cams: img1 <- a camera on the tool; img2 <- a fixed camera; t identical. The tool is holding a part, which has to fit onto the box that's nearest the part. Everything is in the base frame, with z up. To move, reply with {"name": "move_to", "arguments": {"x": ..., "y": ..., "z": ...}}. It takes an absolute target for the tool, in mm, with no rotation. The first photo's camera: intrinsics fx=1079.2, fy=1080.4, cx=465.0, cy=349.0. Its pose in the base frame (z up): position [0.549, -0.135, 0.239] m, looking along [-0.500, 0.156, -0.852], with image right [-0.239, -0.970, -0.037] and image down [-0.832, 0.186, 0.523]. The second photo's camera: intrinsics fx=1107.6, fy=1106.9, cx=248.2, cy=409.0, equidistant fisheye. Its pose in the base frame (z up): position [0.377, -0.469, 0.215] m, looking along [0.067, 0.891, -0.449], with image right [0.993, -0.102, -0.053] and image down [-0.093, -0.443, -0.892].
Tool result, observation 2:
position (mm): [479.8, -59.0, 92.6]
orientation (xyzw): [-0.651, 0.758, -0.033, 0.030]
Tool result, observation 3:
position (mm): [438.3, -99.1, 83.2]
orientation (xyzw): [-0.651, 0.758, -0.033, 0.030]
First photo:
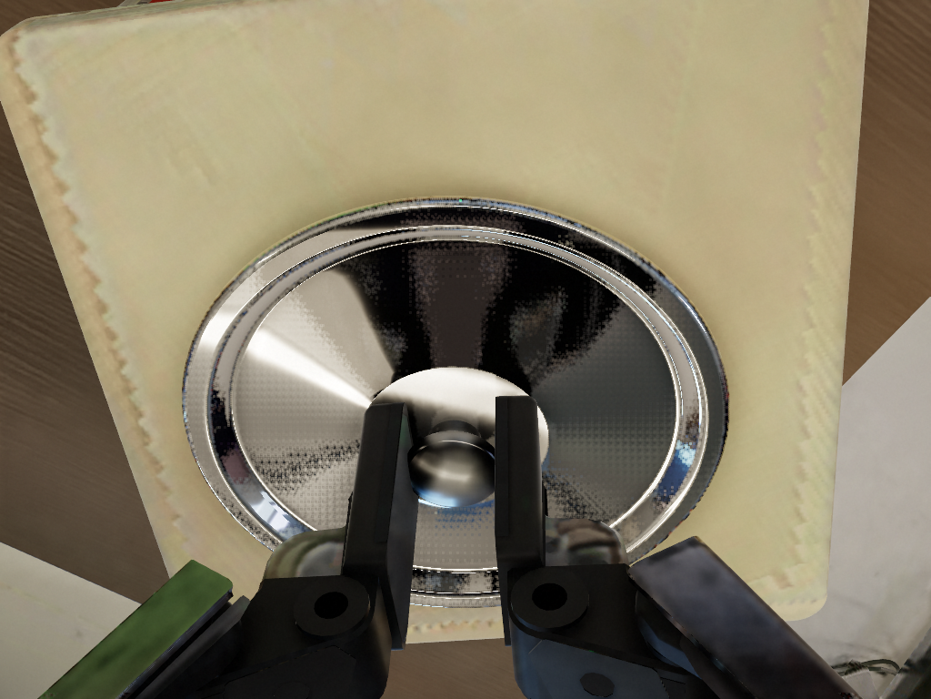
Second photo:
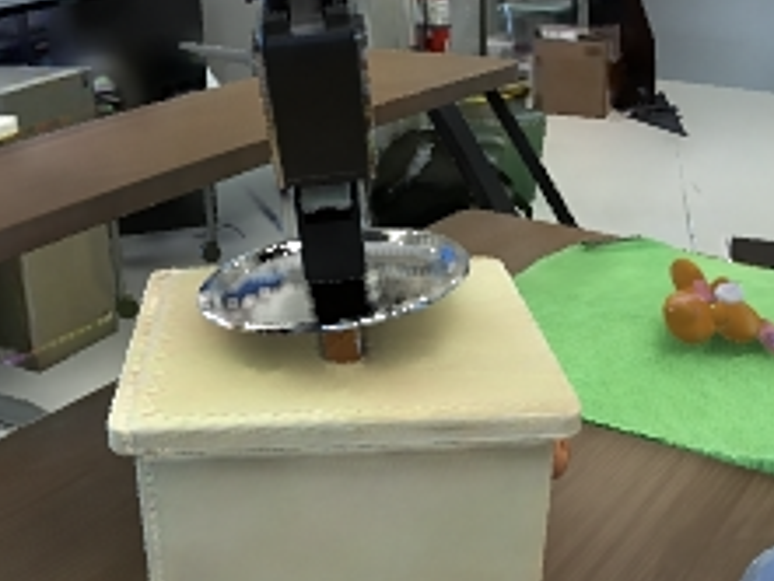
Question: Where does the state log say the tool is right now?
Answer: [438.3, -99.1, 83.2]

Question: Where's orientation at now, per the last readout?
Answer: [-0.651, 0.758, -0.033, 0.030]

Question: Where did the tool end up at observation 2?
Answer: [479.8, -59.0, 92.6]
